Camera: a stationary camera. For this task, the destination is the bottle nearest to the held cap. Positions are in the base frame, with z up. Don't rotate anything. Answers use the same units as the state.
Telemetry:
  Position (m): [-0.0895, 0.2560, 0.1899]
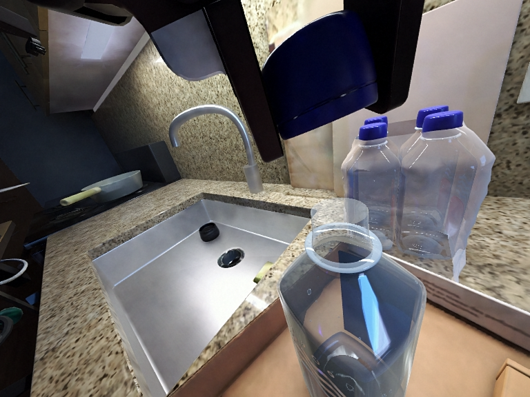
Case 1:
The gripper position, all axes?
[-0.0895, 0.2560, 0.1899]
